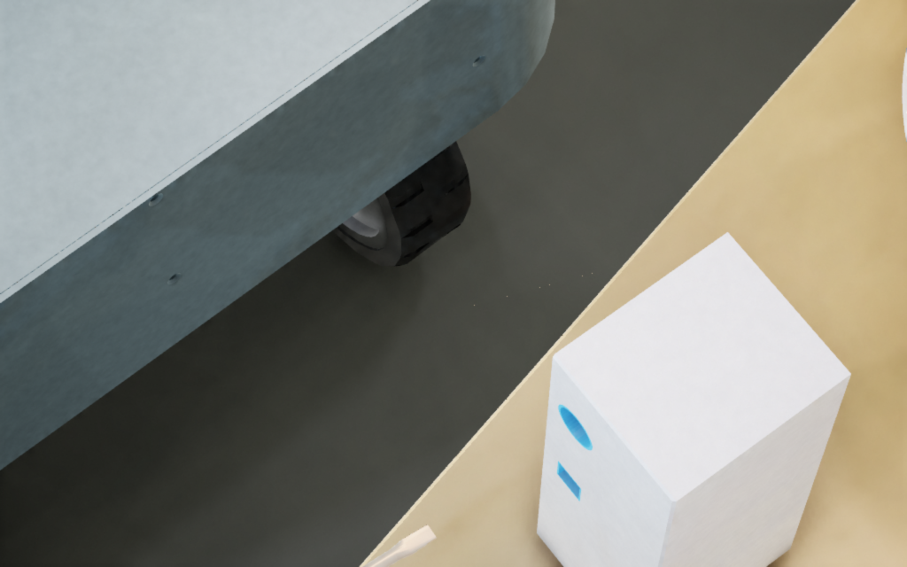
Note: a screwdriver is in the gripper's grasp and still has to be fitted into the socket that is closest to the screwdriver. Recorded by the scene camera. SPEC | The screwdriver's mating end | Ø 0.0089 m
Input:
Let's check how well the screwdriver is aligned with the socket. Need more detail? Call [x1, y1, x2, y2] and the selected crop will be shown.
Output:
[340, 287, 620, 567]
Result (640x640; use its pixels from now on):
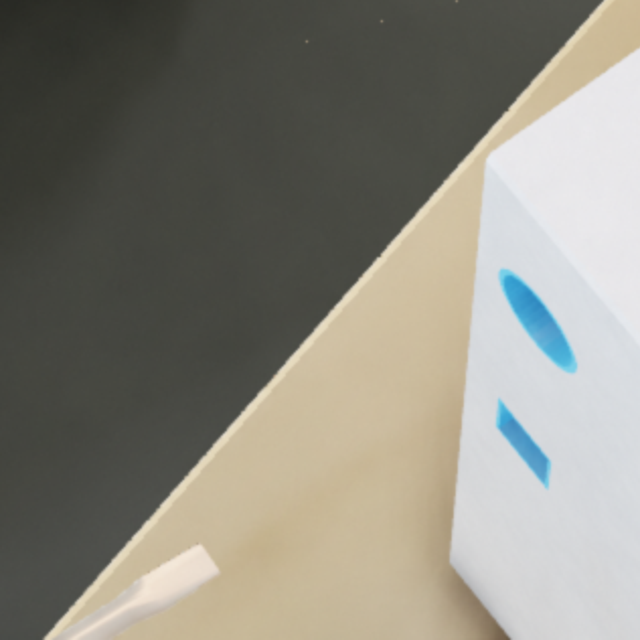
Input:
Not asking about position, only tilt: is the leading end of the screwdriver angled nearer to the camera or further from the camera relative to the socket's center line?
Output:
Further
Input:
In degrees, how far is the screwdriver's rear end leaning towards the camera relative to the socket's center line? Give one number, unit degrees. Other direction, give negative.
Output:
7
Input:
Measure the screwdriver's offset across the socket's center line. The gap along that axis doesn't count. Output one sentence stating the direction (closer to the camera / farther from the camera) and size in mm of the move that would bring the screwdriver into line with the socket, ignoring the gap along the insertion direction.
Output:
Move it 8 mm closer to the camera.
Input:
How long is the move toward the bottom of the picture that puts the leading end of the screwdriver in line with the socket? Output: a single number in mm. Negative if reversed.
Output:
0
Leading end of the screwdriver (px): [209, 558]
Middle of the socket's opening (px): [537, 321]
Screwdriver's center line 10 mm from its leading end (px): [115, 617]
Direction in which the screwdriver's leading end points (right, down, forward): [0.80, -0.48, 0.35]
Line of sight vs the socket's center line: 76°
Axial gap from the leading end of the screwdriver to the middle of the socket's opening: 34 mm
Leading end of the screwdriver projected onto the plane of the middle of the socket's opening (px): [519, 337]
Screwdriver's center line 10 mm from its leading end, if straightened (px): [116, 624]
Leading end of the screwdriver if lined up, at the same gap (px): [223, 545]
